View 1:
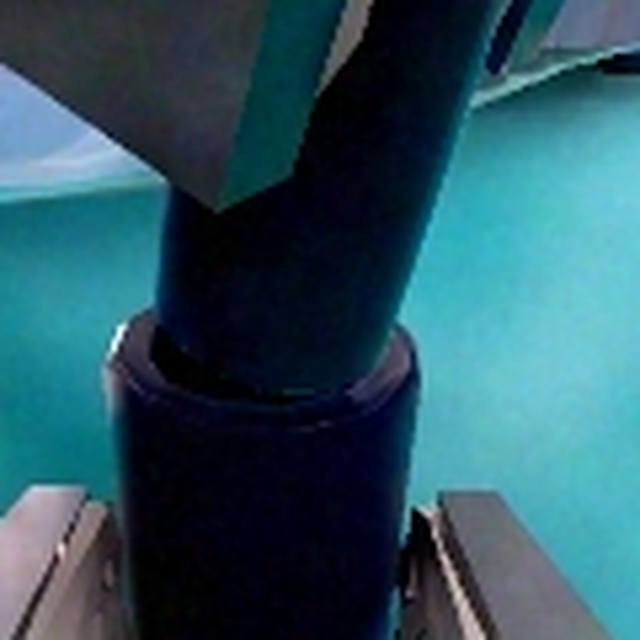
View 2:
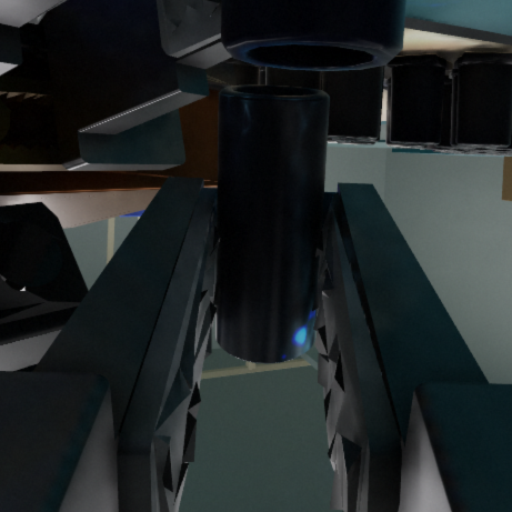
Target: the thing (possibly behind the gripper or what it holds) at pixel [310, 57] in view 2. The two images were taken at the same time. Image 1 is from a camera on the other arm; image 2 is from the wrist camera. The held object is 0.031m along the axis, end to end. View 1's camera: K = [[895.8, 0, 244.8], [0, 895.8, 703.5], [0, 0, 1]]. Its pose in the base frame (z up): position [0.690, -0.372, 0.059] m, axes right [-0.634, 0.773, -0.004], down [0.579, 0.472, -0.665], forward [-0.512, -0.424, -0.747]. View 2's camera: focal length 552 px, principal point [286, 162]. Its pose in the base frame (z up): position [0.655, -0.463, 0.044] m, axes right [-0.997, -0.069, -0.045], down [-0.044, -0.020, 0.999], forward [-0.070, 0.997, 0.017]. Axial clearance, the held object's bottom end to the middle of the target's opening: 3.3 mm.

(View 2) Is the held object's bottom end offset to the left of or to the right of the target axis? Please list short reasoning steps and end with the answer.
Leading end at [274, 90], target at [310, 57]
Gap along the axis ≈ 3.3 mm
Pushed straight in, it lands at [276, 60]
Its miss has a component of 34.0 px to the left
Scale that way ≈ 9.08 px/mm
Offset = 34.0 / 9.08 = 3.7 mm
=> Left
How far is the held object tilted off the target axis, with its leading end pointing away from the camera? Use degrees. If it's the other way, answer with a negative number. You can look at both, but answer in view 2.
-12
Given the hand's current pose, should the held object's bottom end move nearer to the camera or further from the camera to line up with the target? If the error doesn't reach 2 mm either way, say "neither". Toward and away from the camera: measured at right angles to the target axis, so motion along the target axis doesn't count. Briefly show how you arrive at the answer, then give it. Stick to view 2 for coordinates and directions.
View 2: leading end at [274, 90], target at [310, 57]
View 1: leading end at [271, 325], target at [263, 341]
Let g be the gap along the axis, d the offset away from view 2's camera, and s the offset to the right in view 2
s ≈ -3.7 mm
In view 2 it looks 3.7 mm out along the axis: 0.99 g + 0.17 d + 0.01 s = 3.7
In view 1 it looks 0.4 mm across the axis (right is positive): 0.83 d + 0.56 s = 0.4
Solving: g = 3.3 mm, d = 3.0 mm
=> Nearer
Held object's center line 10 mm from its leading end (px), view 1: [315, 122]
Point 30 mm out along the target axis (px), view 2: [297, 335]
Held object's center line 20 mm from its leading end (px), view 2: [268, 255]
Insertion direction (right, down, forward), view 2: [0.05, -1.00, -0.02]
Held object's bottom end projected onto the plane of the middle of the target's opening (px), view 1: [270, 382]
